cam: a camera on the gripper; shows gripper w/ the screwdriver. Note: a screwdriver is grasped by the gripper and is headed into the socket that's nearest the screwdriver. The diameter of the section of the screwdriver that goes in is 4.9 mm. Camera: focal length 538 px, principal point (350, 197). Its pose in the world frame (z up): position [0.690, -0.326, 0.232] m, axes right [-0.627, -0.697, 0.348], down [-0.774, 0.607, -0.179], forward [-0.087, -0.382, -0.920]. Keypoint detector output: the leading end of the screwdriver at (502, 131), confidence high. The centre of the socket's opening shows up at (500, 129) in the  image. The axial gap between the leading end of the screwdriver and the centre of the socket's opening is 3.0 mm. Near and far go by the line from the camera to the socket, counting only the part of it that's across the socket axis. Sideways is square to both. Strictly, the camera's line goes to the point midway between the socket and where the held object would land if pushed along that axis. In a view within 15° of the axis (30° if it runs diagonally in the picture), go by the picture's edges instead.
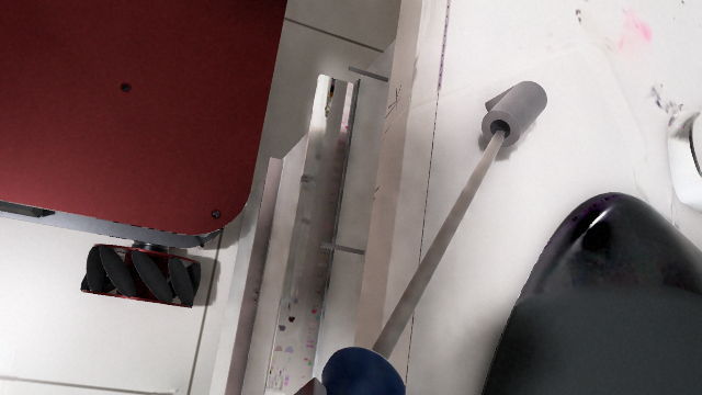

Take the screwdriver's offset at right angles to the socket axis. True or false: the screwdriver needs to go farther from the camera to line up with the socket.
True
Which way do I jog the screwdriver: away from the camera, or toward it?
away
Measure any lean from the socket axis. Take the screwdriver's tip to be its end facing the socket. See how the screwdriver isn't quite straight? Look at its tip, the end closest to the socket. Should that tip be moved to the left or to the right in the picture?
Right
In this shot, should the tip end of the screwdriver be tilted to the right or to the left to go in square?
It should be tilted to the right.
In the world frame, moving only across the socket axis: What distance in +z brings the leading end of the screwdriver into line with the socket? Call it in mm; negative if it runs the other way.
-2
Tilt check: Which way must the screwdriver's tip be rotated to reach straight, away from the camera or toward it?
The tip must be rotated 8° toward the camera.
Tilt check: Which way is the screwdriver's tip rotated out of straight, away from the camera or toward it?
The tip is rotated 8° away from the camera.
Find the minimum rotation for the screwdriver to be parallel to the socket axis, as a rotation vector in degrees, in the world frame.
[-9, 1, -4]
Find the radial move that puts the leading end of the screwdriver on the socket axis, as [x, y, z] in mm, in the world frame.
[0.7, 0.7, -2.2]
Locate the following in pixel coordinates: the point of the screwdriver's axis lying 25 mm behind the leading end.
(488, 155)
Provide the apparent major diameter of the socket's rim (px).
21
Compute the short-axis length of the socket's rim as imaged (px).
18
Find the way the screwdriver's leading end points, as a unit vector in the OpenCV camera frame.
[0.43, -0.50, 0.75]
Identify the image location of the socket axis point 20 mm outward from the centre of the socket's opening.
(481, 149)
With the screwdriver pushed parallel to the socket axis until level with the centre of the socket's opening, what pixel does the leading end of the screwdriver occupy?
(505, 128)
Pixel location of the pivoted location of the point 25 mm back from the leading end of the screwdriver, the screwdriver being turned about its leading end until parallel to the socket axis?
(478, 157)
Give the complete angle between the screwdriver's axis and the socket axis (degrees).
10
